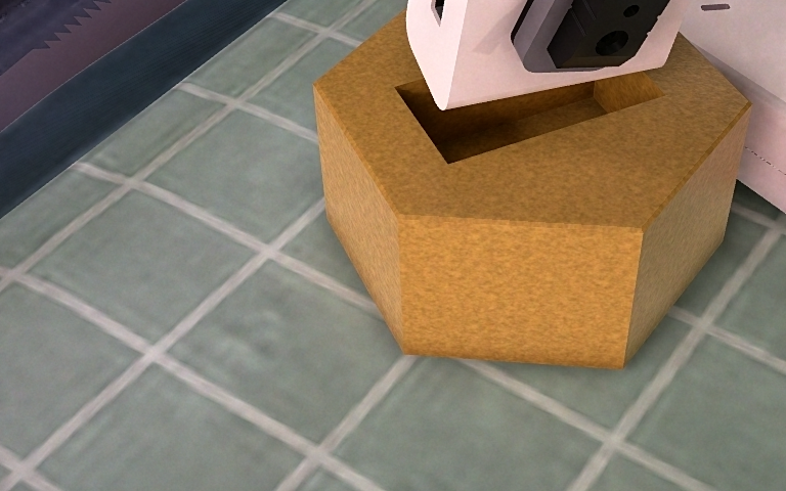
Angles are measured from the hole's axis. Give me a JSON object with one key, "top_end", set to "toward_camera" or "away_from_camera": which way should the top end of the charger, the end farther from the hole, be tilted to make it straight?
{"top_end": "away_from_camera"}
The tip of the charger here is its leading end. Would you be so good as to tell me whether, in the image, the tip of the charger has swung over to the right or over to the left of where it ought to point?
It has swung 8° over to the left.
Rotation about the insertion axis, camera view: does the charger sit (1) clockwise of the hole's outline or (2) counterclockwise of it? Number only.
1
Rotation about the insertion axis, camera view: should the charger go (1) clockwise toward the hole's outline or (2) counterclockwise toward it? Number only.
2
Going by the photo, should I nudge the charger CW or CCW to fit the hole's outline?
Nudge it 4° CCW.
